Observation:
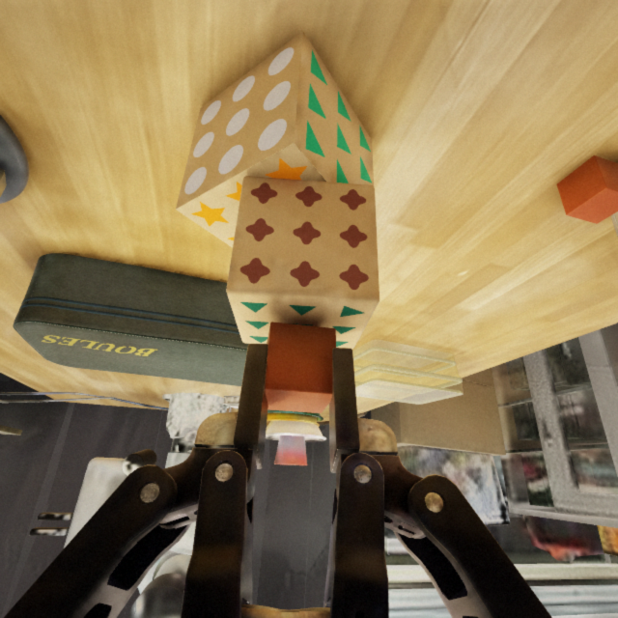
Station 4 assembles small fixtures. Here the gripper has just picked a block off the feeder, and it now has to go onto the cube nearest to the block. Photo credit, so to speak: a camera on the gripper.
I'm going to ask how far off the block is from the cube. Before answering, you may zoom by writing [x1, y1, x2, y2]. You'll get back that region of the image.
[150, 230, 460, 540]
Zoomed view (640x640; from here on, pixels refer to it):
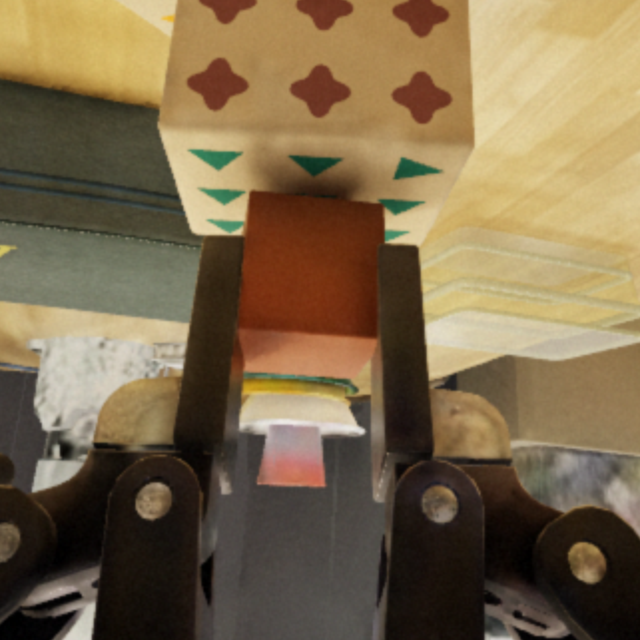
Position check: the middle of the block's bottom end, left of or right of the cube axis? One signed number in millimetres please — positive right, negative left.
-0.4
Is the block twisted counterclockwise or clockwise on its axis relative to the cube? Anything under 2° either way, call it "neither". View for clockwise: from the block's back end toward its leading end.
clockwise
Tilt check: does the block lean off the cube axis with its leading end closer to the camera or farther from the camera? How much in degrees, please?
6° farther
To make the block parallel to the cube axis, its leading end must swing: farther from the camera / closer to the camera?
closer
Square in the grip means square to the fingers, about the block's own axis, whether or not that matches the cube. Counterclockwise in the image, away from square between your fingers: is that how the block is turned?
No
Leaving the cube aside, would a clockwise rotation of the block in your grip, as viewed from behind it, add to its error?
Yes
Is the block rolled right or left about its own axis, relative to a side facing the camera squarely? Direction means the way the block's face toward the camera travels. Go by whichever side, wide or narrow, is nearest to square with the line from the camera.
right
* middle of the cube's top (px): (311, 200)
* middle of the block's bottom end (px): (307, 226)
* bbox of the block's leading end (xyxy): [238, 188, 384, 258]
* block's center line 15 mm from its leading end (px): (304, 299)
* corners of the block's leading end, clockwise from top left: (249, 188), (384, 202), (355, 258), (238, 247)
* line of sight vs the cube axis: 68°
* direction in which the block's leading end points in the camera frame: [0.02, -0.86, 0.51]
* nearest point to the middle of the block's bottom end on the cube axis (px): (309, 228)
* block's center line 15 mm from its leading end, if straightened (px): (302, 302)
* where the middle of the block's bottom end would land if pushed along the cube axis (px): (309, 197)
